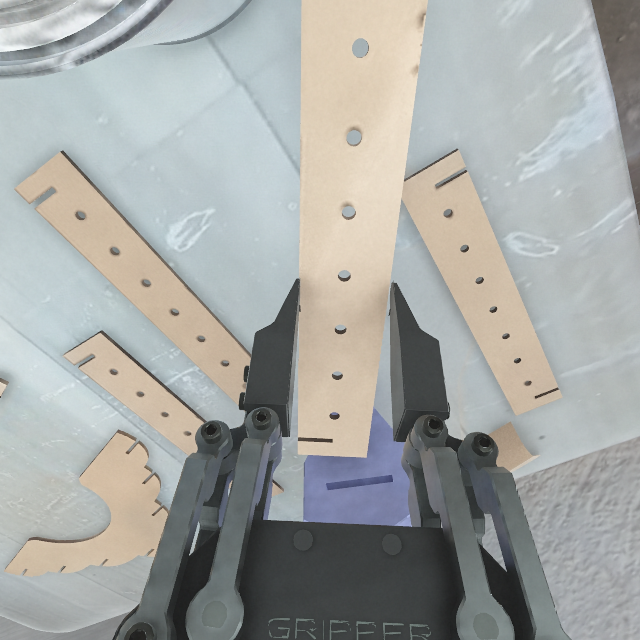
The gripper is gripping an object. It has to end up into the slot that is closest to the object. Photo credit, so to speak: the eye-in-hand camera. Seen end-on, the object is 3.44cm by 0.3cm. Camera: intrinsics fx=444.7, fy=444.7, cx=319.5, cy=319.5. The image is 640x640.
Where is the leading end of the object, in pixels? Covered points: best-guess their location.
(332, 453)

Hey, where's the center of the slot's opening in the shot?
(359, 482)

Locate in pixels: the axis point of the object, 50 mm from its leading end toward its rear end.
(337, 377)

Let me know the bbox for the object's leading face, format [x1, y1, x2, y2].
[297, 449, 366, 457]

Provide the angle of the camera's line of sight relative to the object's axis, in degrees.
40 degrees

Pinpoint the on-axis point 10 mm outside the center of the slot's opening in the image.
(356, 471)

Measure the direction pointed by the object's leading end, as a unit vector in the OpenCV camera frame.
[-0.03, 0.84, 0.54]

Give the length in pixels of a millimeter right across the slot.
1.9

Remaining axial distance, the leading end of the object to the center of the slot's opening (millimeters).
25.0 mm

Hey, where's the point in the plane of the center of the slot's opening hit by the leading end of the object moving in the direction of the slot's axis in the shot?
(339, 483)

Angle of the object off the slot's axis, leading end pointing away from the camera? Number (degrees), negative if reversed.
-1

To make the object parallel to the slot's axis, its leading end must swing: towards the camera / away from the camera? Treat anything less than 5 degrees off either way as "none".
none

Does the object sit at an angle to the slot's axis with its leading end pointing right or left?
Left

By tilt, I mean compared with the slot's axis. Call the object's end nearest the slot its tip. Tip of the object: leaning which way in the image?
Left

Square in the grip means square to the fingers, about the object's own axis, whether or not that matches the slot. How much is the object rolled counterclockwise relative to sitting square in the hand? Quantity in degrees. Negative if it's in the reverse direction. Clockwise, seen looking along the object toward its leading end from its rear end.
0

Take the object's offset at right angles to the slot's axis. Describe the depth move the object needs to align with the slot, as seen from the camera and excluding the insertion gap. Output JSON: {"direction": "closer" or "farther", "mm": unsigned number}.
{"direction": "closer", "mm": 2.4}

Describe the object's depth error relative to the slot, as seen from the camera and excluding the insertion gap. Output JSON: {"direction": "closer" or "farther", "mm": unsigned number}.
{"direction": "farther", "mm": 2.4}

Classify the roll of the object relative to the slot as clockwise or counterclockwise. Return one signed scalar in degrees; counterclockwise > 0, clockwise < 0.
-3
